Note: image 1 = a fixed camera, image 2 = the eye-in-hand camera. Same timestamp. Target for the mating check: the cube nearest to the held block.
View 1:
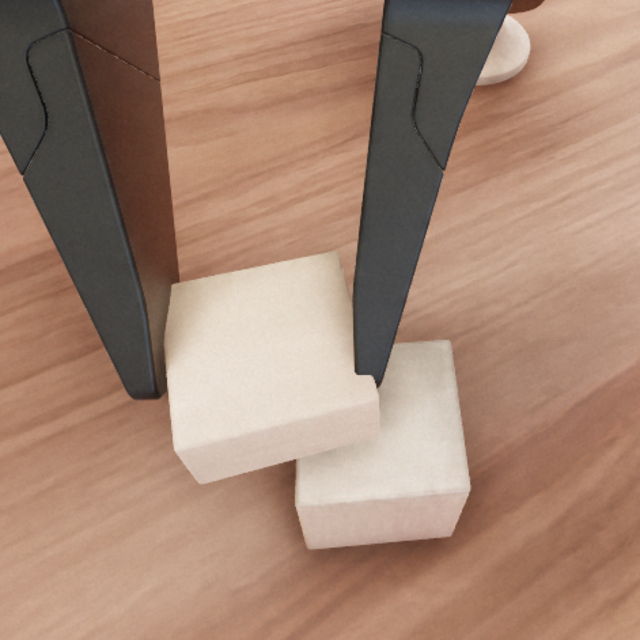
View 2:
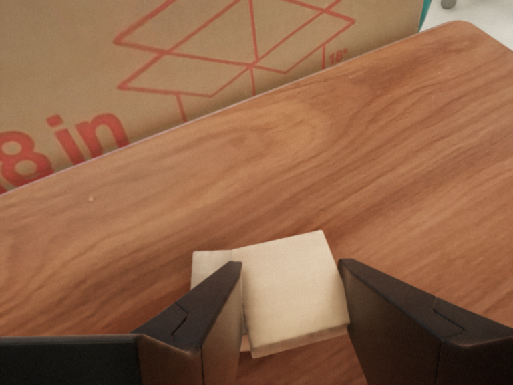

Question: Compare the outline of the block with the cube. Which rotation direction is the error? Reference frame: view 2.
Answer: Counterclockwise
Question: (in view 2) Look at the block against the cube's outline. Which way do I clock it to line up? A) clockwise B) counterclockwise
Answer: A
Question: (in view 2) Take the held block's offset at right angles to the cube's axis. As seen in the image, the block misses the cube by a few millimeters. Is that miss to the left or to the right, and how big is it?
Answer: To the right, 17.4 mm
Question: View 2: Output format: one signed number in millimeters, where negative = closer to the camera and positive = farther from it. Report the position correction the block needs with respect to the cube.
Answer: 4.9
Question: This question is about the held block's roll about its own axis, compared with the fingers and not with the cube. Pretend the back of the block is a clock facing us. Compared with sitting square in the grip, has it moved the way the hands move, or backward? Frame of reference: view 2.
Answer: It has moved backward, 13°.
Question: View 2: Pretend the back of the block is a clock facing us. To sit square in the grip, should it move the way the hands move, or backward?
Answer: It should move the way the hands move, 13°.
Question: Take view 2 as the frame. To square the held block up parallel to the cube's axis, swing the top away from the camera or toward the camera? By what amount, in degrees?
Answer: 1° toward
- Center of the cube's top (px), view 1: [380, 414]
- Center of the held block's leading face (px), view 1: [277, 383]
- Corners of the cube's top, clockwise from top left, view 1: [297, 345], [451, 337], [472, 491], [294, 506]
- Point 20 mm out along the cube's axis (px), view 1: [380, 359]
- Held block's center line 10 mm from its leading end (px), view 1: [269, 355]
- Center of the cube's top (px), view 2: [233, 289]
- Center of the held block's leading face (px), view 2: [286, 300]
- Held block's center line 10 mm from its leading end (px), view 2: [289, 289]
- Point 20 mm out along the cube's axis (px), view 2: [228, 267]
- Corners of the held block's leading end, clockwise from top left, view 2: [233, 269], [316, 249], [346, 334], [252, 359]
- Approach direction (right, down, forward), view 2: [0.01, 0.54, 0.84]
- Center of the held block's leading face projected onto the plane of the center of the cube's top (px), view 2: [286, 303]
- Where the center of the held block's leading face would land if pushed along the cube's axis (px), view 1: [279, 392]
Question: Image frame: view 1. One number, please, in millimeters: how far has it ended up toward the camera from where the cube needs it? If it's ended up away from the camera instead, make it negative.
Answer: -7.3 mm
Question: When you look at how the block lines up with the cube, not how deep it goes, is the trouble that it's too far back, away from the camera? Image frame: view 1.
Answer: Yes
